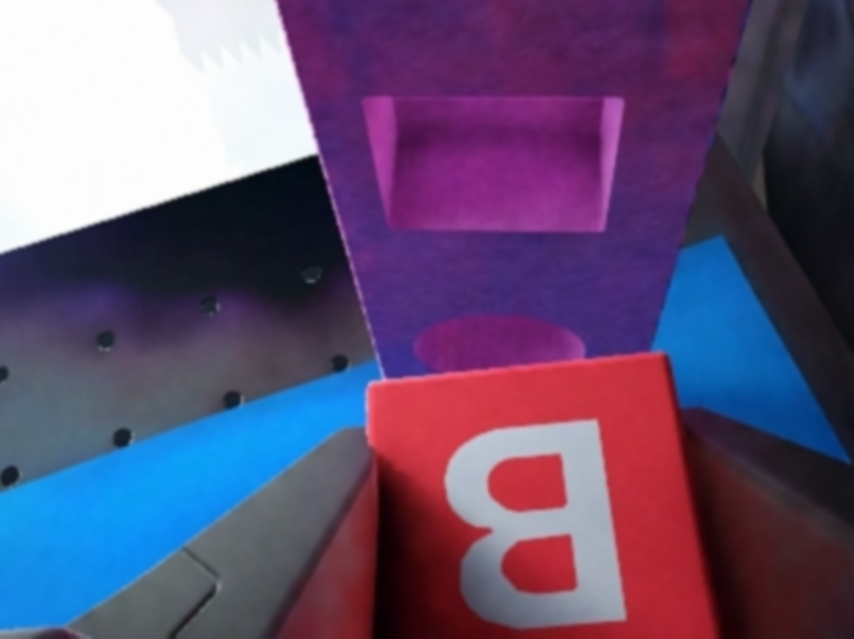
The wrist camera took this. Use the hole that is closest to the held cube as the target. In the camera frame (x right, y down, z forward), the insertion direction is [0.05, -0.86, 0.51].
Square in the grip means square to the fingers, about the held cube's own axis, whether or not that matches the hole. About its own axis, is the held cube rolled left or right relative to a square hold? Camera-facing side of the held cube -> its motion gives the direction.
Left

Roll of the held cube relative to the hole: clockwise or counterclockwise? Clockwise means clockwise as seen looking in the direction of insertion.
Counterclockwise

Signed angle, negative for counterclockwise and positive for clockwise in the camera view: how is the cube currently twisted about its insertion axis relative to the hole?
-4°

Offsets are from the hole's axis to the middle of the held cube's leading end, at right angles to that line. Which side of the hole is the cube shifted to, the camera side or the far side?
The camera side, 4 mm.

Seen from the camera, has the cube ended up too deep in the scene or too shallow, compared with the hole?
Too shallow

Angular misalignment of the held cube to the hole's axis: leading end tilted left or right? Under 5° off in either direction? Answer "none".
Left

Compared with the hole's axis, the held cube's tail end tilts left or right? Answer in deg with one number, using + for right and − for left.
6

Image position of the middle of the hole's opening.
[493, 170]

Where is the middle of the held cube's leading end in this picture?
[523, 415]

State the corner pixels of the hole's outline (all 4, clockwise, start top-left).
[360, 96], [625, 97], [604, 232], [388, 229]

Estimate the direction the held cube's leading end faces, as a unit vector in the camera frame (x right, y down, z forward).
[-0.06, -0.85, 0.52]

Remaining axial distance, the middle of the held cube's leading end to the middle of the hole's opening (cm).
3.5 cm

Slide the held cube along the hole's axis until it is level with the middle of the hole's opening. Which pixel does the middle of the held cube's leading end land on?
[525, 151]

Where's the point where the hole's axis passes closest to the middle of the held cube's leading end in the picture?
[486, 428]

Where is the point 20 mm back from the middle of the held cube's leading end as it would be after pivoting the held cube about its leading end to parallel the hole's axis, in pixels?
[522, 606]
